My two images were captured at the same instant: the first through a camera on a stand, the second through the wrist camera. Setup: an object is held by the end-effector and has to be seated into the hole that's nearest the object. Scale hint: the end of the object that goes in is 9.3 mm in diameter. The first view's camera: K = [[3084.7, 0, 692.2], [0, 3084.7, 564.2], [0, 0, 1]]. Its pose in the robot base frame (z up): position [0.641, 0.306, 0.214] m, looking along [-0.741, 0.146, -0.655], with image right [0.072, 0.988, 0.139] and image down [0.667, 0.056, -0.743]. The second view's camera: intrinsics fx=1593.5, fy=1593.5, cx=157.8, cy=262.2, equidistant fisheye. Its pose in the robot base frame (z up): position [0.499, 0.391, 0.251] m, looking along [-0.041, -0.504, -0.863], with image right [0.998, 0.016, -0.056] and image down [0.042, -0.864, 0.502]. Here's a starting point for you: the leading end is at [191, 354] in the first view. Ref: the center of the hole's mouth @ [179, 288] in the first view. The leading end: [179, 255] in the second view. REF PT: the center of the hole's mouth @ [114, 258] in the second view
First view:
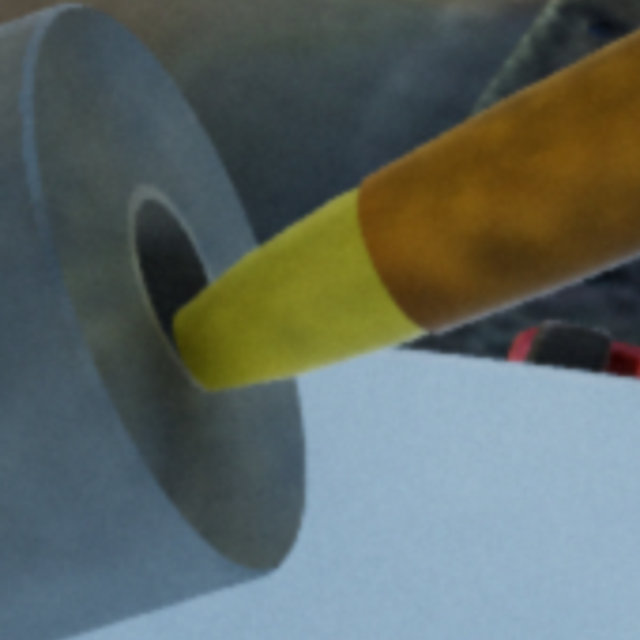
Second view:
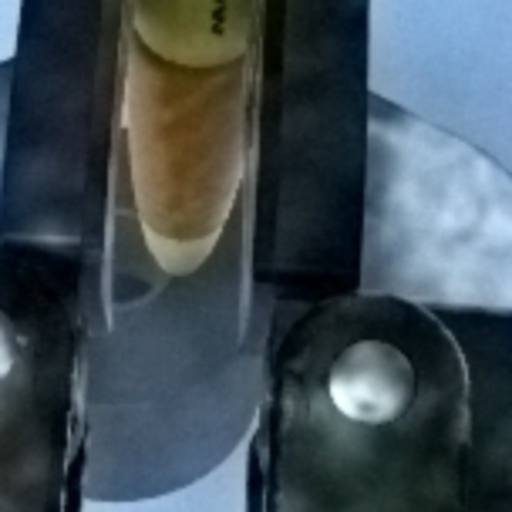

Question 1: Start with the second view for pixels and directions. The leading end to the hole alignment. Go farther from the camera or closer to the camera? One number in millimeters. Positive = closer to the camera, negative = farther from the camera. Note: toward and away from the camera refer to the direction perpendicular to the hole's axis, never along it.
0
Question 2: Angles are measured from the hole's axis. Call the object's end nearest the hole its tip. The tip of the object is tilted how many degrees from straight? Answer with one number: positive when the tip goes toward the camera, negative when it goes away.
-8°
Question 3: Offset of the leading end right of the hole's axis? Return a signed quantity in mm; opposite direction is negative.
7
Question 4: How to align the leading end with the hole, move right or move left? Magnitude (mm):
Left, 7 mm
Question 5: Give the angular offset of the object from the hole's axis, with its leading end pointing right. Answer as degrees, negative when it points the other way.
0
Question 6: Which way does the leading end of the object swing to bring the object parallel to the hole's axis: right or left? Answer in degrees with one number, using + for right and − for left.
0
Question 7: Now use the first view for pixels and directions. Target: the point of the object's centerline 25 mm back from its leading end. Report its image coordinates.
[553, 185]
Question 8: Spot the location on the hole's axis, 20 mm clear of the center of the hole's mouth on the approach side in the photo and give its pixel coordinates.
[478, 187]
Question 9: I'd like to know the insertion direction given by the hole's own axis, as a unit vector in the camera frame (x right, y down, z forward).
[-0.94, 0.29, 0.20]
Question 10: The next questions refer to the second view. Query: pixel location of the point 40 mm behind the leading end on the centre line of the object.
[191, 73]
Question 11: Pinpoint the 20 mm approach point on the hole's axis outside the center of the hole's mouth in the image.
[112, 155]
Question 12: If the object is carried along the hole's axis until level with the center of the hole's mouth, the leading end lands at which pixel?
[178, 261]
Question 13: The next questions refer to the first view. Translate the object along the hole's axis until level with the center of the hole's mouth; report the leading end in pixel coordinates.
[170, 361]
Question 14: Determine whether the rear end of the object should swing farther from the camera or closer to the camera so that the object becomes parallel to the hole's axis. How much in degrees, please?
Farther, 5 degrees
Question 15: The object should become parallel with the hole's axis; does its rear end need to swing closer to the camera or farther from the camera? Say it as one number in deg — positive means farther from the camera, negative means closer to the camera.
5
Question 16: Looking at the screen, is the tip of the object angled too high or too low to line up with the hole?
Too low
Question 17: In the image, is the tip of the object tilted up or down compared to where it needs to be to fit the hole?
down
